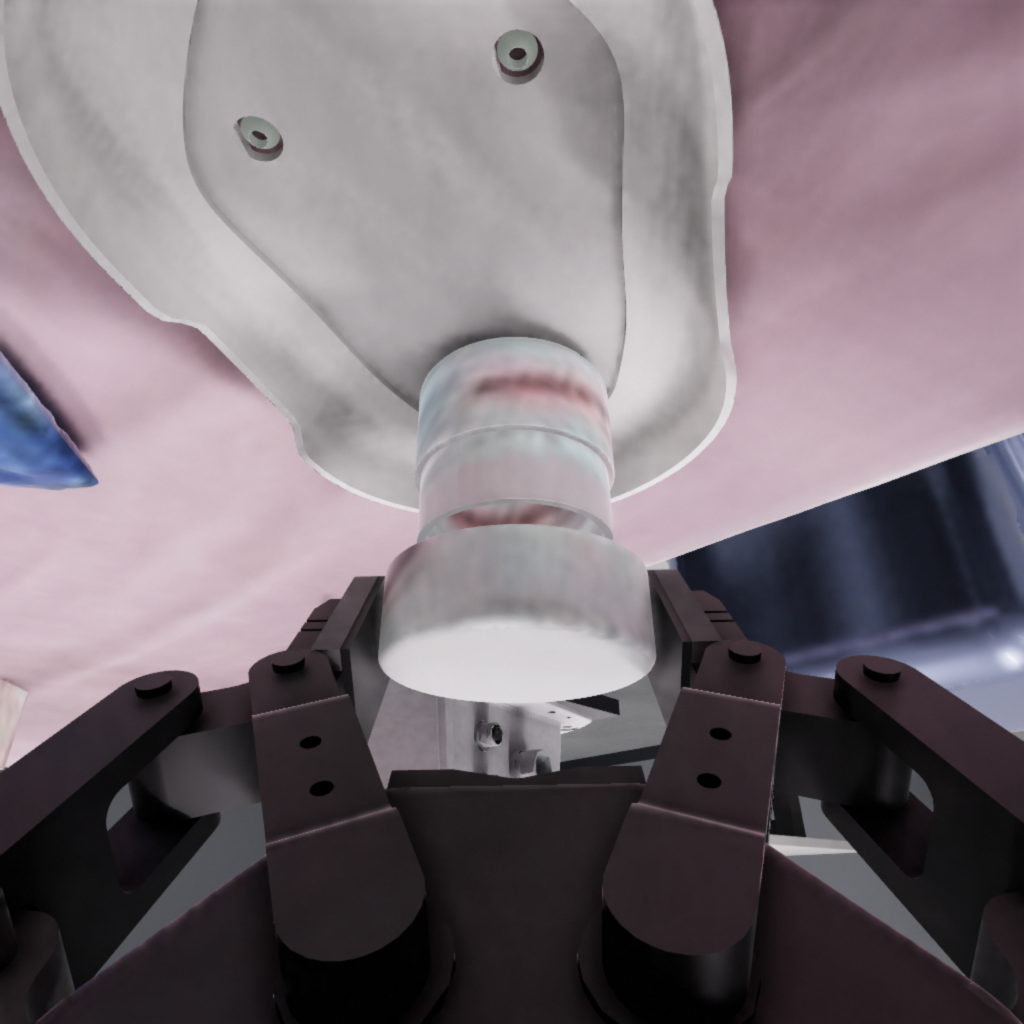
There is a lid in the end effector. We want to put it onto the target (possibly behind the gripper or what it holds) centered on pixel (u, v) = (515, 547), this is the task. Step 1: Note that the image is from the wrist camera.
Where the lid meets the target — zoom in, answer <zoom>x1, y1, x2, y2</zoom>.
<zoom>300, 430, 670, 800</zoom>
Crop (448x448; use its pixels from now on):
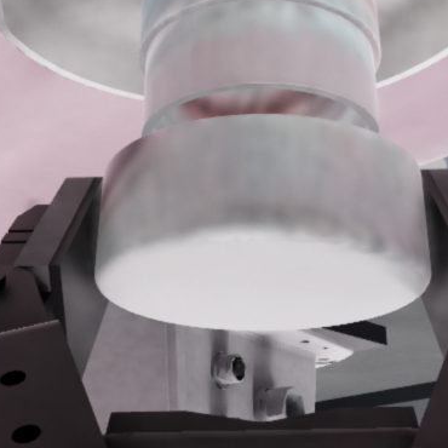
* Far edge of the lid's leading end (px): [262, 238]

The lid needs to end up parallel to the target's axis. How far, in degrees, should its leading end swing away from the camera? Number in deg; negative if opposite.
-0.3

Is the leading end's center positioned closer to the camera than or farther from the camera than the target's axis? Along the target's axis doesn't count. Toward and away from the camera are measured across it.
Closer

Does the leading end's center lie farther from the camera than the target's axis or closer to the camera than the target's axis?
Closer
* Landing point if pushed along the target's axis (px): [261, 125]
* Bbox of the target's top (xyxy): [143, 84, 379, 188]
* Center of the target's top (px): [260, 142]
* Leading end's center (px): [262, 185]
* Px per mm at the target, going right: 5.2
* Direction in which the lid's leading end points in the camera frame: [0.00, -0.88, 0.48]
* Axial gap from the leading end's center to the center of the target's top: 12.0 mm
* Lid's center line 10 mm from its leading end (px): [262, 239]
